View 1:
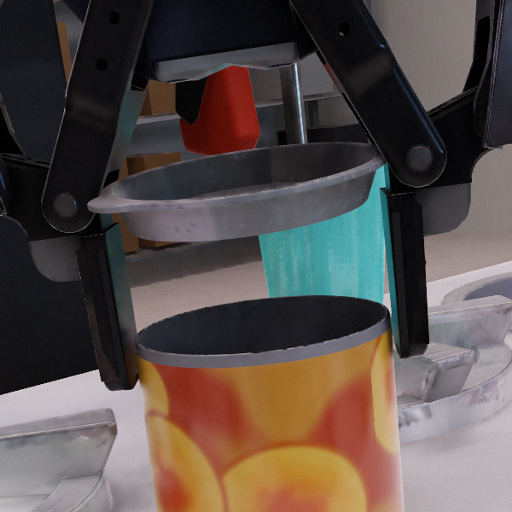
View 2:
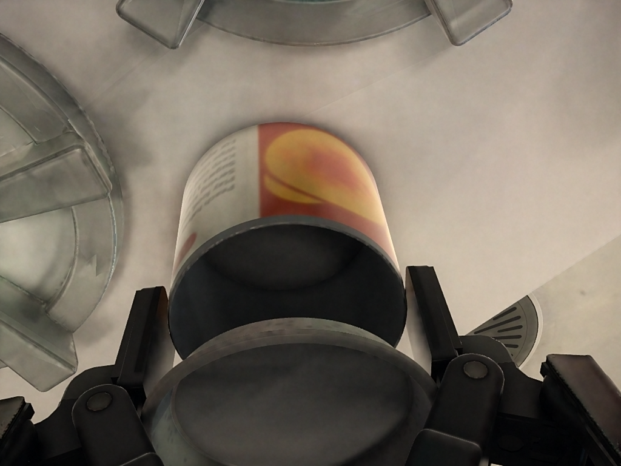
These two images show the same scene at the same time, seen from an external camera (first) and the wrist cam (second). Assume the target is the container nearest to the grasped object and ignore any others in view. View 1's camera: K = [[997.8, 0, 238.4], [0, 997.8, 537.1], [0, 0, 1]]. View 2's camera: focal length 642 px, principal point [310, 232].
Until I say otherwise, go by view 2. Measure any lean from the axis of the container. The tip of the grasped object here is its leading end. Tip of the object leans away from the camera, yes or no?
No
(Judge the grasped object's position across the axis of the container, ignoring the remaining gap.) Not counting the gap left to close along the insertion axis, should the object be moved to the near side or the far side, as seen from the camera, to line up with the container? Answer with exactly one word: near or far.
near
